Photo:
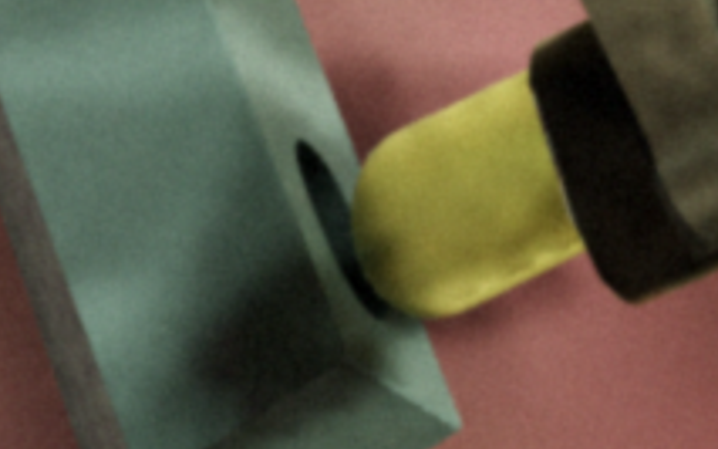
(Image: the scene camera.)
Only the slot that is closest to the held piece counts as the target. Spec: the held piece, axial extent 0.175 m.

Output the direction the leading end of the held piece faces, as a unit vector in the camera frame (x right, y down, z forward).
[-0.84, 0.40, 0.37]
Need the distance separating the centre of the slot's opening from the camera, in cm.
77.5 cm
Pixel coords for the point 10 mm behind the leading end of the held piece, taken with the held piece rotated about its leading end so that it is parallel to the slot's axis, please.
(442, 202)
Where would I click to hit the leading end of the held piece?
(358, 255)
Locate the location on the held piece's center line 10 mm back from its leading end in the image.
(447, 212)
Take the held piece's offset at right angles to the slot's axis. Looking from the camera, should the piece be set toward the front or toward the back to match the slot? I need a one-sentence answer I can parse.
It should be set toward the back.
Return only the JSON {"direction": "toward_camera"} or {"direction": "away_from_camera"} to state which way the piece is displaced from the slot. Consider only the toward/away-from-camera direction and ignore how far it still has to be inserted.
{"direction": "toward_camera"}
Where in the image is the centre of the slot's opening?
(340, 229)
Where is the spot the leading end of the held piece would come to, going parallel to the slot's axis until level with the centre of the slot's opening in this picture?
(352, 259)
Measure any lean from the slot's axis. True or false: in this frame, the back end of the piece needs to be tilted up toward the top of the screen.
True
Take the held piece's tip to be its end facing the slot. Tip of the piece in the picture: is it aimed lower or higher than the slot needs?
higher
